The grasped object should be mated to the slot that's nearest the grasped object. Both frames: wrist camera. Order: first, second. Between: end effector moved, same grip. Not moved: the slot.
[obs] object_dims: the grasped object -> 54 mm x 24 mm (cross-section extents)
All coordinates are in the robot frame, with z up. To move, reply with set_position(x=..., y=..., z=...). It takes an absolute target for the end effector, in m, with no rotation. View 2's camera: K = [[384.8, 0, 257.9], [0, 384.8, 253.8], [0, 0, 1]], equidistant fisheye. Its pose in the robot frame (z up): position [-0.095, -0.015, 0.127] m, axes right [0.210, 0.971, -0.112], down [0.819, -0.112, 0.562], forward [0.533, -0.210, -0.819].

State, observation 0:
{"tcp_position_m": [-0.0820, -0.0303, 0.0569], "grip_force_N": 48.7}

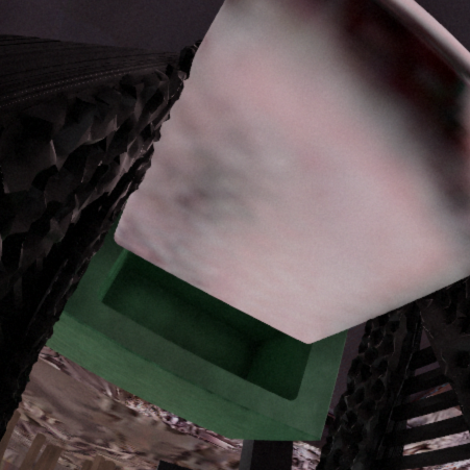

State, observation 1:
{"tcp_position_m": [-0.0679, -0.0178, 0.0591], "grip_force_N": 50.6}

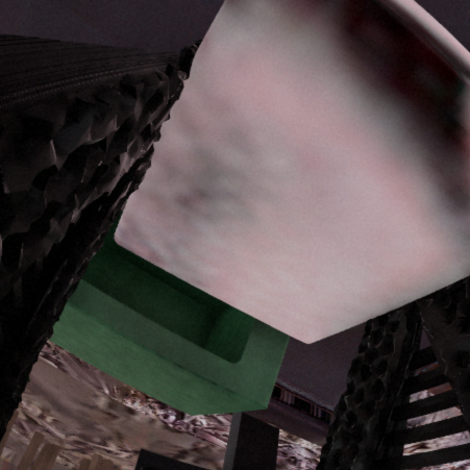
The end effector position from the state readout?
[-0.0679, -0.0178, 0.0591]

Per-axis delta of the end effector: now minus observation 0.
[0.0141, 0.0125, 0.0022]
